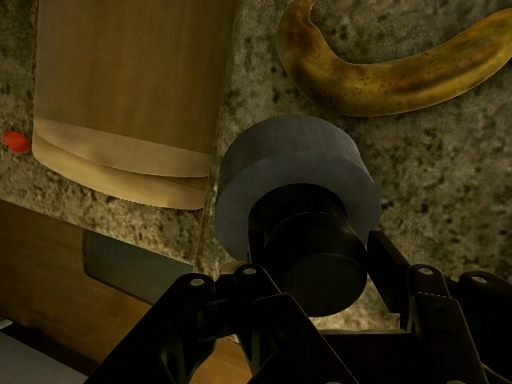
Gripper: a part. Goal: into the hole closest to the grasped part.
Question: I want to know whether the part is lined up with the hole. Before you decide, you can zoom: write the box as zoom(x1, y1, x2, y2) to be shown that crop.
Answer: zoom(220, 160, 410, 350)
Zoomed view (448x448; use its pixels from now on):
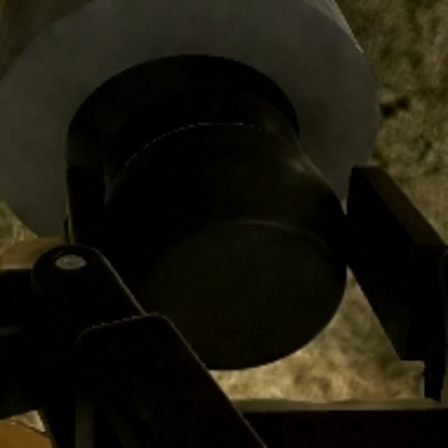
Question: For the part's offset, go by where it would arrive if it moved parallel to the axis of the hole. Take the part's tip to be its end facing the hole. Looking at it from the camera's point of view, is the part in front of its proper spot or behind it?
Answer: behind
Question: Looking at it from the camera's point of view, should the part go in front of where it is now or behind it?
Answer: front
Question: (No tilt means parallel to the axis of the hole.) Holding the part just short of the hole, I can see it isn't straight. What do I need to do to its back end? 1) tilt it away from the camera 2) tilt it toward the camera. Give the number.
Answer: 1
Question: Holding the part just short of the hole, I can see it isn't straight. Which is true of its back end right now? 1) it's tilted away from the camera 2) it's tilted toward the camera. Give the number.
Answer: 2
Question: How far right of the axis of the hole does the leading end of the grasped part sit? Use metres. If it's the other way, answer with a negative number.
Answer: 0.0040
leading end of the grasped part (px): [202, 169]
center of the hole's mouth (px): [181, 150]
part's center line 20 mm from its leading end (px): [215, 224]
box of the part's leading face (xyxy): [104, 86, 300, 243]
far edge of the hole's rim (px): [197, 227]
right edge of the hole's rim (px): [299, 129]
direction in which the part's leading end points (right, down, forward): [-0.02, -0.50, 0.86]
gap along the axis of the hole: 0.0036 m
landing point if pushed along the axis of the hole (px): [200, 159]
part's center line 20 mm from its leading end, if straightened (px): [214, 232]
